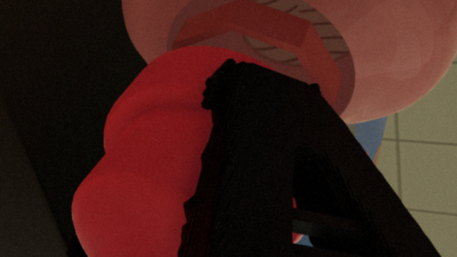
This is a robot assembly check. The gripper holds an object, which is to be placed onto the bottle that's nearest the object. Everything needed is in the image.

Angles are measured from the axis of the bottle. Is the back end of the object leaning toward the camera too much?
Yes
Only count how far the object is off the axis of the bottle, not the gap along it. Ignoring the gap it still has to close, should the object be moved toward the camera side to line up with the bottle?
Yes
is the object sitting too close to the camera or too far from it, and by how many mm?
too far from the camera, 4.6 mm
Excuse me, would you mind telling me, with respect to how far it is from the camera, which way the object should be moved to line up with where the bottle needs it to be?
Nearer the camera
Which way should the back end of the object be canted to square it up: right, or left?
It should be canted right.
